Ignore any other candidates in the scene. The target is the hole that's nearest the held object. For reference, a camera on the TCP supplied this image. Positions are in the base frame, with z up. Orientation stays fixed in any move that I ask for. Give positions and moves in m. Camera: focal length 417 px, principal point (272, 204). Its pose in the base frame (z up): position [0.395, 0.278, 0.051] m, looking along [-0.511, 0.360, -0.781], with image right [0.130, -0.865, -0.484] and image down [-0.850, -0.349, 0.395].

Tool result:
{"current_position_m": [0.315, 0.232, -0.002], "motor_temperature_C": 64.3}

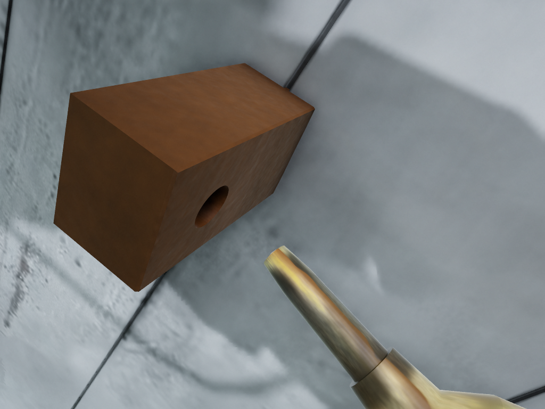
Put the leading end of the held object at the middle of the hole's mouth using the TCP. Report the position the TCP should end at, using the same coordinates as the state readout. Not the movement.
[0.323, 0.244, 0.003]

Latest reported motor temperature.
64.3 C
